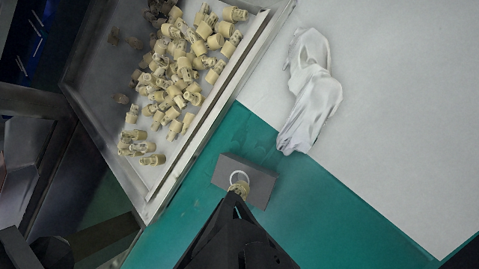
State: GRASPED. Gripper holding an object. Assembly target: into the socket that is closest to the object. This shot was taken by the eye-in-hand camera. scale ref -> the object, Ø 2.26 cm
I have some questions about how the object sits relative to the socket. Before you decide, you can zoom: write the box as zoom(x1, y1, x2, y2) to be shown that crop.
zoom(210, 140, 310, 240)
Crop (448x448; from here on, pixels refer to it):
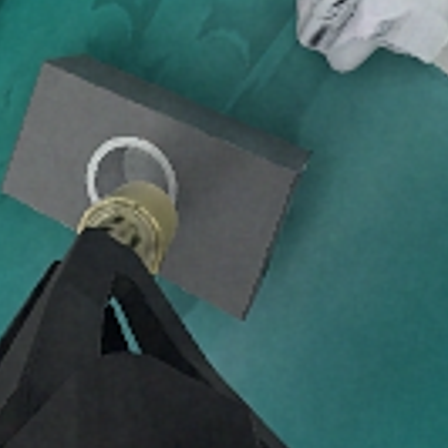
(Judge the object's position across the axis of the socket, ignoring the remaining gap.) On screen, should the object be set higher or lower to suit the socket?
higher
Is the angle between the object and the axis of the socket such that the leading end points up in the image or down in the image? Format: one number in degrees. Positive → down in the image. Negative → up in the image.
-3
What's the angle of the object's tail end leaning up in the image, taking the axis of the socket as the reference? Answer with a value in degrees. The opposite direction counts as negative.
-3
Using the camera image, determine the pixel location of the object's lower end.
(142,216)
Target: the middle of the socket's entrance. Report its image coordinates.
(130,184)
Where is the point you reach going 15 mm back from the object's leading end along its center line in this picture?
(125,236)
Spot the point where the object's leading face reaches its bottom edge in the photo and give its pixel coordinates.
(143,253)
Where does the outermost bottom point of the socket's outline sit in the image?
(130,224)
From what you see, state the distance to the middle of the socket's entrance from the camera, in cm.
20.9 cm
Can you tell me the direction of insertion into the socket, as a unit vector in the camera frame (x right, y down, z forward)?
[0.36, 0.04, 0.93]
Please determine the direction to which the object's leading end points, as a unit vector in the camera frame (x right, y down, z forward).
[0.31, 0.00, 0.95]
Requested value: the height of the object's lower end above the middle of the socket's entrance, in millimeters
11.2 mm
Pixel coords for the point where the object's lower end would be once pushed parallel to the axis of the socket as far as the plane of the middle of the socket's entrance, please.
(155,205)
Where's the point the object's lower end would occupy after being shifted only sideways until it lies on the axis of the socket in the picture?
(116,194)
